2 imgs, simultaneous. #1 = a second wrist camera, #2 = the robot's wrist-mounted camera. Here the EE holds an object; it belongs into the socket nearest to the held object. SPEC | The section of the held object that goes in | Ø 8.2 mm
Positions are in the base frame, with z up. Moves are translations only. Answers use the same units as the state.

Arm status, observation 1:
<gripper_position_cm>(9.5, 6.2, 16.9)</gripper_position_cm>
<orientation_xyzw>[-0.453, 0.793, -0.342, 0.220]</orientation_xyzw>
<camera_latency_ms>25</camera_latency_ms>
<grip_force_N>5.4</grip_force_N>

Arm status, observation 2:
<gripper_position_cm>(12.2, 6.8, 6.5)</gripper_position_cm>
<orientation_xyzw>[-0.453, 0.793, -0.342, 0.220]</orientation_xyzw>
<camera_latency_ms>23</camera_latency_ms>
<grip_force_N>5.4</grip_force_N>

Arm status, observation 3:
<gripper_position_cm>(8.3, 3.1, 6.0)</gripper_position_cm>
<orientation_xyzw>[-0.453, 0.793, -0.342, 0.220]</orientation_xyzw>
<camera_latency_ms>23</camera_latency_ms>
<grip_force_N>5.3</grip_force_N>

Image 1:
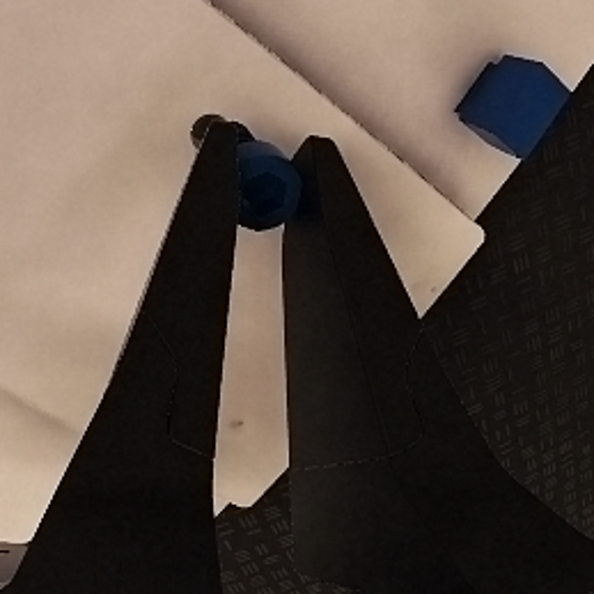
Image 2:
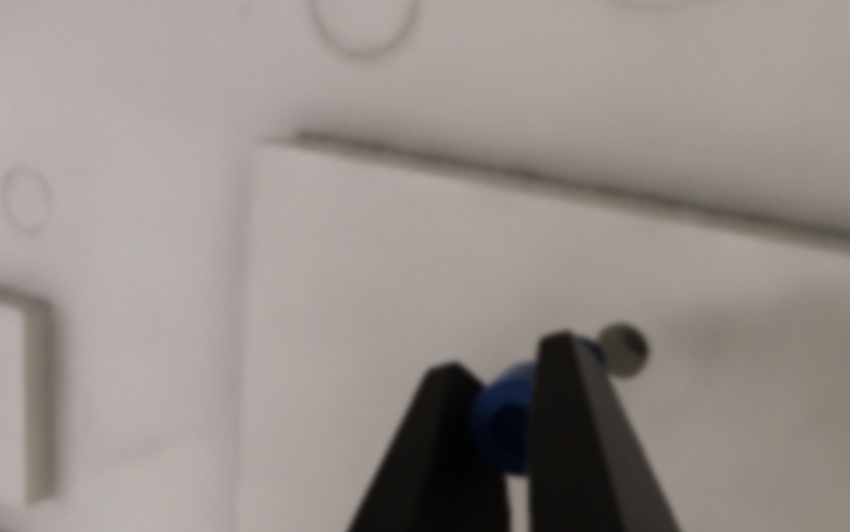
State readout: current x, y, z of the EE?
(8.3, 3.1, 6.0)

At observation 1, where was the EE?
(9.5, 6.2, 16.9)

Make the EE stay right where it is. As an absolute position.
(8.3, 3.1, 6.0)
